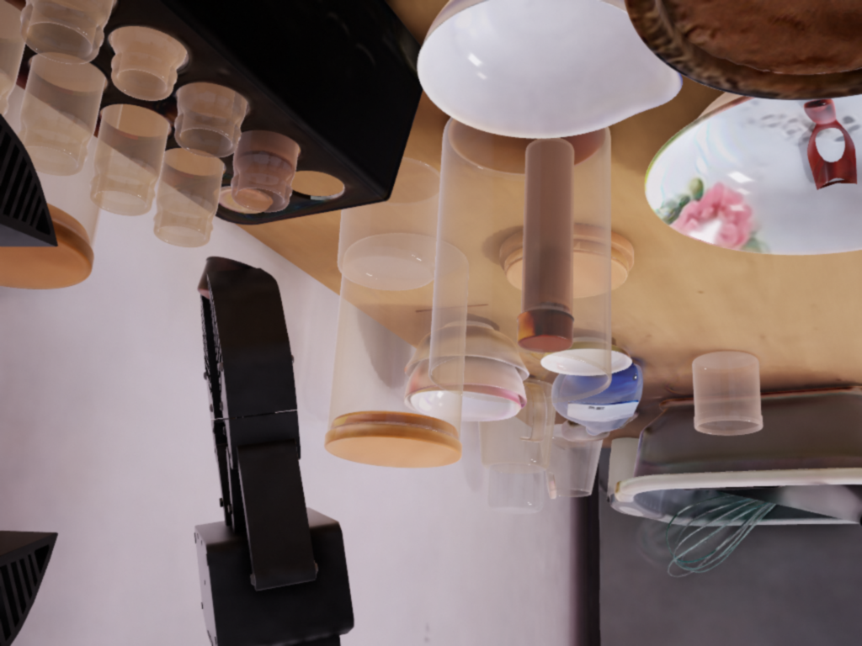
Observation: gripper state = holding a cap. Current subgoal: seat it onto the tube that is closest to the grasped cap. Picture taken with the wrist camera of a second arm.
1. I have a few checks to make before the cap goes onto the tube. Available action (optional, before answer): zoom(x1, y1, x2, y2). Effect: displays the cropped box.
zoom(150, 180, 300, 330)
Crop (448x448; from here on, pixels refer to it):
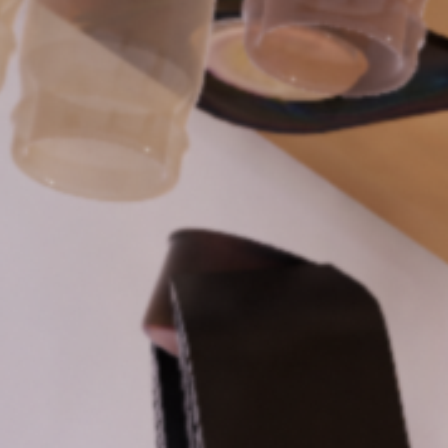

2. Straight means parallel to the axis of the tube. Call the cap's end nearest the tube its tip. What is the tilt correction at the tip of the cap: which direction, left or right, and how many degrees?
Left, 11°

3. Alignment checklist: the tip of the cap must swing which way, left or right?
left

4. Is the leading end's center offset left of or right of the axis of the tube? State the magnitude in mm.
Left, 4.1 mm

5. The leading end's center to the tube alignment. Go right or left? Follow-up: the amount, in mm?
Right, 4.1 mm

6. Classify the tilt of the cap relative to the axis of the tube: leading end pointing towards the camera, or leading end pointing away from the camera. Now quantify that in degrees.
Towards, 10°

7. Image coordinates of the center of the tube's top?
(329, 60)

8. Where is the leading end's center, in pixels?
(272, 269)

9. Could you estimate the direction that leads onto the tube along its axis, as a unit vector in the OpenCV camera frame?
[0.06, -0.94, 0.34]

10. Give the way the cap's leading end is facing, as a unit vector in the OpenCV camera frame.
[0.28, -0.94, 0.21]

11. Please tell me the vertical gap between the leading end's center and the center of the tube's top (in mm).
35.7 mm

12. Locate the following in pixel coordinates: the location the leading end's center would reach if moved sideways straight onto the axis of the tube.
(300, 277)

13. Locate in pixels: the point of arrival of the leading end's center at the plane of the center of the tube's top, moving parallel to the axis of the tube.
(302, 50)
